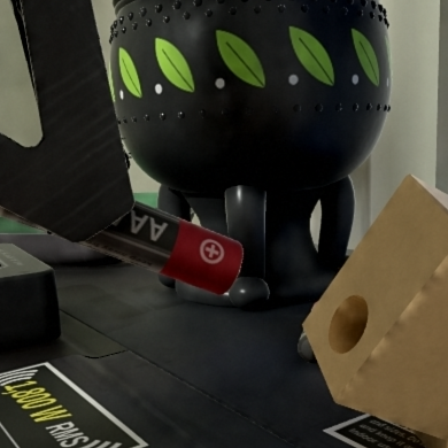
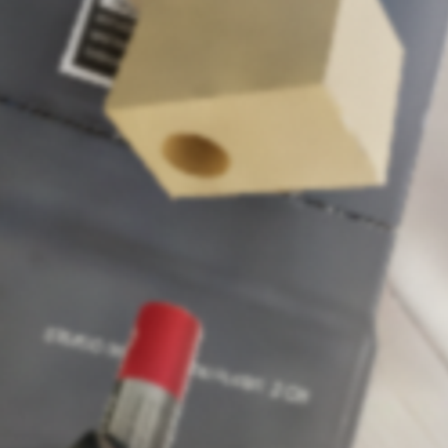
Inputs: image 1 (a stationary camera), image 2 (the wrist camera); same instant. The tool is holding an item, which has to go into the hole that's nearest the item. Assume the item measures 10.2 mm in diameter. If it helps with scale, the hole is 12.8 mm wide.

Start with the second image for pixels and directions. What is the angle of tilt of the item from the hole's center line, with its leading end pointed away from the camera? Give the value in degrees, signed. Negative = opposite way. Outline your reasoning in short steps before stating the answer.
If it were straight, the item would be seen about 65° from end-on
It's seen about 66° from end-on
Its tail end leans 66 - 65 = 1° away from the camera, so its leading end points toward the camera
Final answer: -1

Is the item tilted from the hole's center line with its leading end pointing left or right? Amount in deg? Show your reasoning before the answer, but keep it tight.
Leading end at [173, 310]
20 mm back along its center line: [135, 436]
If it were straight, that would be at [138, 436]
The difference has a component of 3.1 px left
At about 6.98 px/mm, that's 3.1 / 6.98 = 0.4 mm
Its tail end leans asin(0.4 / 20) = 1° that way, so its leading end points right
Final answer: right, 1 deg

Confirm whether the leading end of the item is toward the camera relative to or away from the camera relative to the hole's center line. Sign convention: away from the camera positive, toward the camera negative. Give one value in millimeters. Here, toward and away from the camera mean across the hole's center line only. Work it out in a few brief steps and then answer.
The second image: leading end at [173, 310], hole at [195, 155]
The first image: leading end at [236, 271], hole at [347, 324]
Let g be the gap along the axis, d the offset away from the second image's camera, and s the offset to the right in the second image
s ≈ 3.7 mm
In the second image it looks 24.0 mm out along the axis: 0.84 g + 0.55 d - 0.01 s = 24.0
In the first image it looks -1.3 mm across the axis (down is positive): 0.88 d - 0.48 s = -1.3
Solving: g = 28.3 mm, d = 0.5 mm
Final answer: 0.5

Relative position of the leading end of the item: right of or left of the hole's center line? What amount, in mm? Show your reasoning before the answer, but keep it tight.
Leading end at [173, 310], hole at [195, 155]
Gap along the axis ≈ 28.4 mm
Pushed straight in, it lands at [214, 163]
Its miss has a component of 20.9 px right
Scale that way ≈ 5.7 px/mm
Offset = 20.9 / 5.7 = 3.7 mm
Final answer: right, 3.7 mm
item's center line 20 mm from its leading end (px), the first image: [133, 232]
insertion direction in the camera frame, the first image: [0.85, 0.35, 0.39]
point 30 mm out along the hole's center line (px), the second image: [149, 310]
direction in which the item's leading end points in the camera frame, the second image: [0.33, -0.70, 0.63]
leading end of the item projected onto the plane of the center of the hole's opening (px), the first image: [358, 321]
